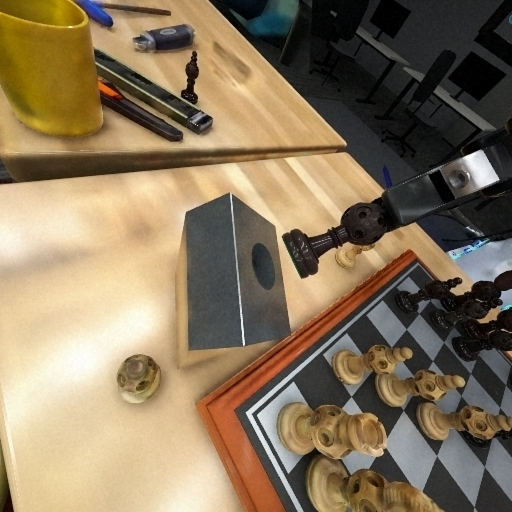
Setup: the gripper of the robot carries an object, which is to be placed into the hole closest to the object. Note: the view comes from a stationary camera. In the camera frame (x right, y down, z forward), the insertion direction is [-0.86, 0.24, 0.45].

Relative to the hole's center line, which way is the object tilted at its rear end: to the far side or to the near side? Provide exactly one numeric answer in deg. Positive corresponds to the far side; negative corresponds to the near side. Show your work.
If it were straight, the object would be seen about 72° from end-on
It's seen about 88° from end-on
Its rear end leans 88 - 72 = 16° to the far side, so its leading end points to the near side
So: 16

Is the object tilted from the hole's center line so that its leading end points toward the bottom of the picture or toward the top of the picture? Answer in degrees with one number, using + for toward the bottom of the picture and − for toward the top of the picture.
10

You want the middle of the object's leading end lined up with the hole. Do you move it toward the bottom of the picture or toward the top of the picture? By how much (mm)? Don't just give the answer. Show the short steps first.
Leading end at [291, 257], hole at [264, 265]
Gap along the axis ≈ 18.6 mm
Pushed straight in, it lands at [264, 263]
Its miss has a component of 1.8 px toward the top of the picture
Scale that way ≈ 1.54 px/mm
Offset = 1.8 / 1.54 = 1.2 mm
So: 1.2 mm down

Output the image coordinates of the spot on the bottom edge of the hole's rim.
[270, 289]

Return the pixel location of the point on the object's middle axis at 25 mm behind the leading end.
[329, 239]

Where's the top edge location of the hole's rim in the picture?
[258, 242]

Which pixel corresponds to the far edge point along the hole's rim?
[273, 263]

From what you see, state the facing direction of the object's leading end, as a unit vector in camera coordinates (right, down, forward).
[-0.89, 0.42, 0.17]
